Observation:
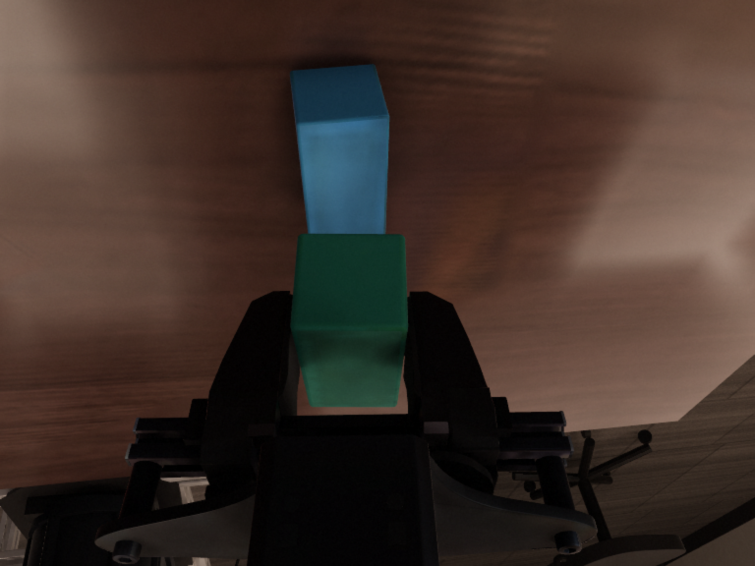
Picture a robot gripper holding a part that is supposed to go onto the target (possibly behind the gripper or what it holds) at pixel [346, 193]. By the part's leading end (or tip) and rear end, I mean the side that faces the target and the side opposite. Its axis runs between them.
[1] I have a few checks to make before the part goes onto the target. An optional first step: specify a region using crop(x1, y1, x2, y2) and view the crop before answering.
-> crop(120, 0, 570, 450)
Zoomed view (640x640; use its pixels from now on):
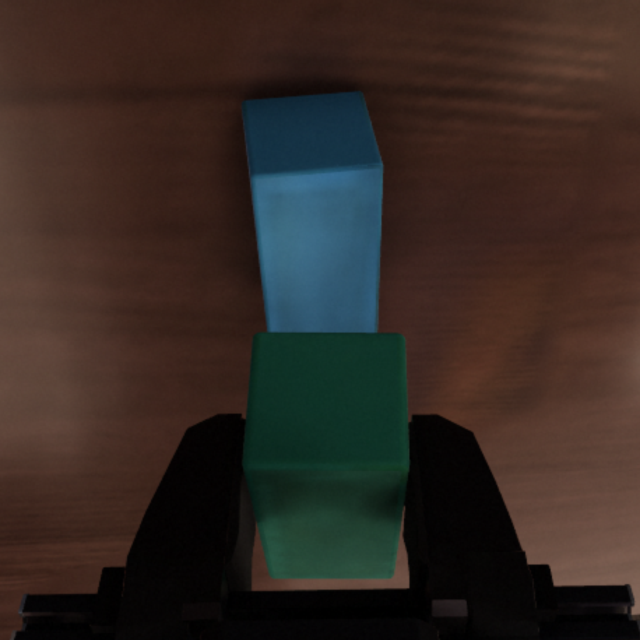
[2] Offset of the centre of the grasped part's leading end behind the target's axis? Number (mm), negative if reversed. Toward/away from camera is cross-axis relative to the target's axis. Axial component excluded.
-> +6.8
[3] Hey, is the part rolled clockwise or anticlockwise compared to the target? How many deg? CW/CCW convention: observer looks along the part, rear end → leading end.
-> 0 degrees
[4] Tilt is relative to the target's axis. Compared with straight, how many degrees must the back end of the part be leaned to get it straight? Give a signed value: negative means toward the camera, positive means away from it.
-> -7°
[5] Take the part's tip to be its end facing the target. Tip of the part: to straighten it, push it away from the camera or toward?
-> Away
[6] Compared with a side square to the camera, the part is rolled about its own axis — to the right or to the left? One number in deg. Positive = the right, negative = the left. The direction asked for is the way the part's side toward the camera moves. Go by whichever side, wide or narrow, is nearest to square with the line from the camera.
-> -1
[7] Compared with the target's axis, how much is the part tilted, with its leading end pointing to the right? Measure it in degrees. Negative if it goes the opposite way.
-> +10
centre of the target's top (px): (321, 275)
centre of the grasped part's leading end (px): (331, 409)
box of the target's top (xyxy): [248, 163, 386, 365]
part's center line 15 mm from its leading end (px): (330, 471)
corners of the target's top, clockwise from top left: (248, 175), (386, 163), (378, 352), (269, 365)
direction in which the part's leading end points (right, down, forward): [-0.01, -0.86, 0.50]
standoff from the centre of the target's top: 34.8 mm
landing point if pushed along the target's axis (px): (311, 297)
